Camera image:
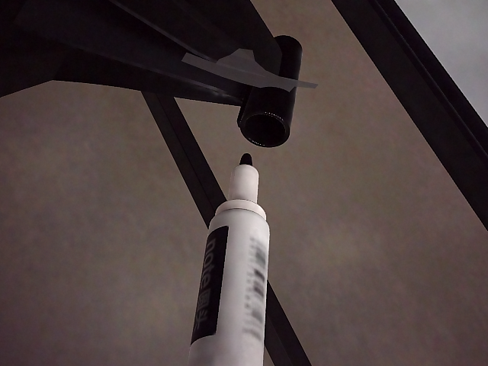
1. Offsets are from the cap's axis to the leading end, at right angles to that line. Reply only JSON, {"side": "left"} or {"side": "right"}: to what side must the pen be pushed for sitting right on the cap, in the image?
{"side": "right"}
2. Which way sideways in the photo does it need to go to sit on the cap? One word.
right
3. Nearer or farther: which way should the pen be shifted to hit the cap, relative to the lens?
Nearer
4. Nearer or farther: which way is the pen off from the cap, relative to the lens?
Farther
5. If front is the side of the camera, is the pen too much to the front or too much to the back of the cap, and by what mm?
Too much to the back, 3 mm.
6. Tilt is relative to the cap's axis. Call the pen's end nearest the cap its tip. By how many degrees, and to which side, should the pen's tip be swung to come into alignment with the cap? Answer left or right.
6 degrees, right
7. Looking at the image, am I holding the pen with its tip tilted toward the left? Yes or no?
Yes
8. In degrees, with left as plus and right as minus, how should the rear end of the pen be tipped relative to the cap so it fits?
+6°
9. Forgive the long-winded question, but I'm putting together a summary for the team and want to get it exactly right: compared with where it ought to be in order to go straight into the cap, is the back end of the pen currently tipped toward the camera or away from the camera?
Toward
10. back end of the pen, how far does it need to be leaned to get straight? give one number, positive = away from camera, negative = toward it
+7°
